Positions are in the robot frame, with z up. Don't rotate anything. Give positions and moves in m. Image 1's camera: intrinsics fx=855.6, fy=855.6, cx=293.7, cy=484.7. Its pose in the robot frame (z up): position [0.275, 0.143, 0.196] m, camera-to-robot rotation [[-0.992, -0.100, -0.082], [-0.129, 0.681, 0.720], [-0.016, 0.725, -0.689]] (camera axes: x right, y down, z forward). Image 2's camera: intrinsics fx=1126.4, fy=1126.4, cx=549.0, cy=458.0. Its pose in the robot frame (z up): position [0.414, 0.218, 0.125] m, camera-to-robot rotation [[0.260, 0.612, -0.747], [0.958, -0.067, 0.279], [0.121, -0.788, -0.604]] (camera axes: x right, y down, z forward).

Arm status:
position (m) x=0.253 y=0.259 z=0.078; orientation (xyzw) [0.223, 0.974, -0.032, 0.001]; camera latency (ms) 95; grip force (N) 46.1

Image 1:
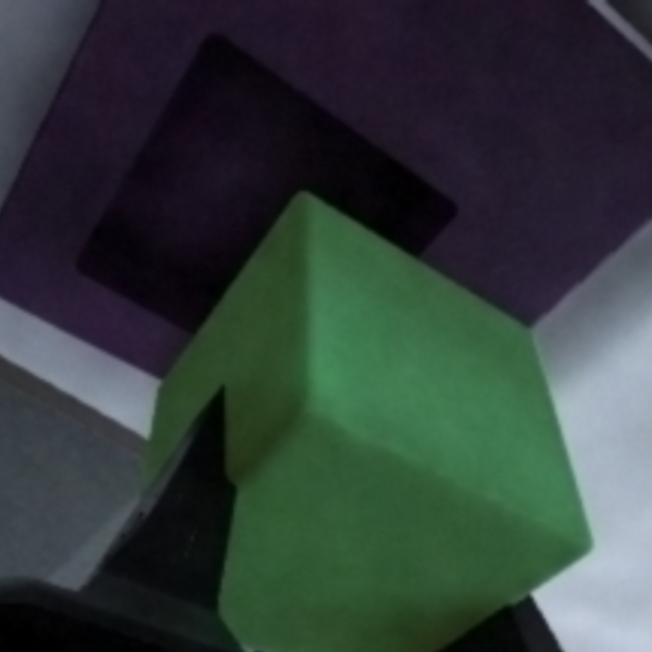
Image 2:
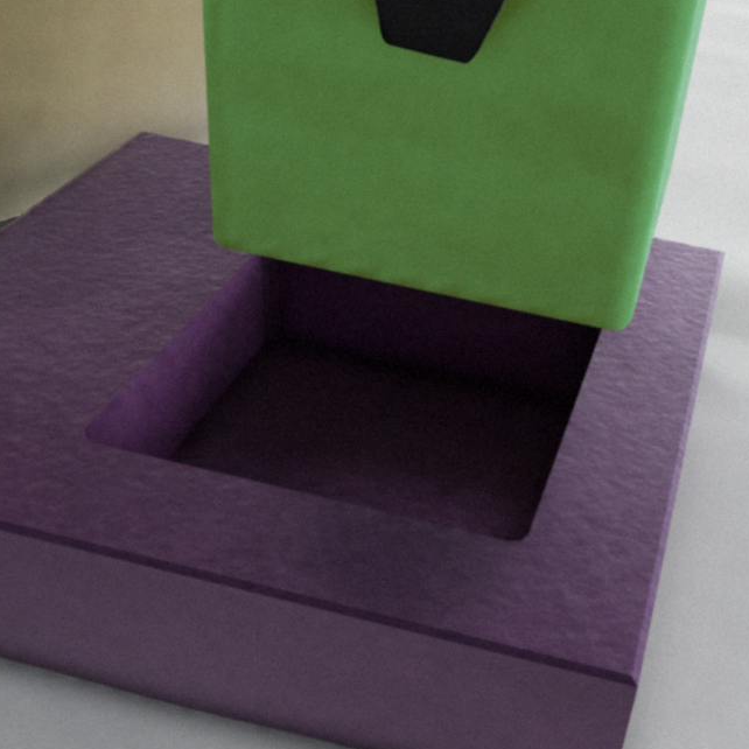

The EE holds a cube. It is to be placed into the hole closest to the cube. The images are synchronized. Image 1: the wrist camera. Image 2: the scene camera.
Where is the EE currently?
x=0.253 y=0.259 z=0.078
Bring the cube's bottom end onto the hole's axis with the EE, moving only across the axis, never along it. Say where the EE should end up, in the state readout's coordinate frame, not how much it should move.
x=0.273 y=0.242 z=0.078
